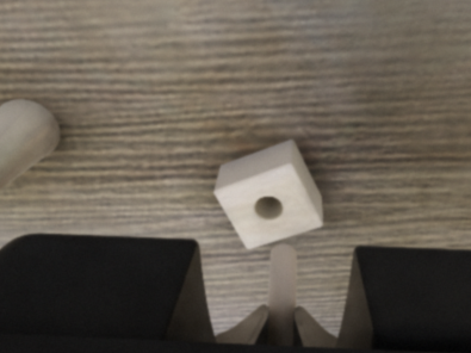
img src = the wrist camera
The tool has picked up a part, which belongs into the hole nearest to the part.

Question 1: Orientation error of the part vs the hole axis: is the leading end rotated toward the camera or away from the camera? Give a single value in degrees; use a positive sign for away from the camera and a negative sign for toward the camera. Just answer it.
-1

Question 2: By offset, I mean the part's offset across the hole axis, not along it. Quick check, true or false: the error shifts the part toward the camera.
False

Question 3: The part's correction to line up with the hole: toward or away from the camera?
Toward

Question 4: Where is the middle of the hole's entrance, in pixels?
(268, 208)

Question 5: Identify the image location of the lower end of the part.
(283, 252)

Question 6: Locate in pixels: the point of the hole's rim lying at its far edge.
(268, 220)

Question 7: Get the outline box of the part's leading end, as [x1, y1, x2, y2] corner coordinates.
[270, 242, 296, 262]

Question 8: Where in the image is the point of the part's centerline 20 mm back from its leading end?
(281, 306)

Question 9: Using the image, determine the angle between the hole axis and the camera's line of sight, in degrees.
41

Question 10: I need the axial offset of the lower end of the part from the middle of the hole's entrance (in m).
0.0080

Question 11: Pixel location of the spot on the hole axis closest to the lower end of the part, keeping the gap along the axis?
(267, 225)

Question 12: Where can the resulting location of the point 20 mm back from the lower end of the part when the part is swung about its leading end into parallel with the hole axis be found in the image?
(281, 305)

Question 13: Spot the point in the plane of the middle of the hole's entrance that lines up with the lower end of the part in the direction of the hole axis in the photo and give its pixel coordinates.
(284, 234)
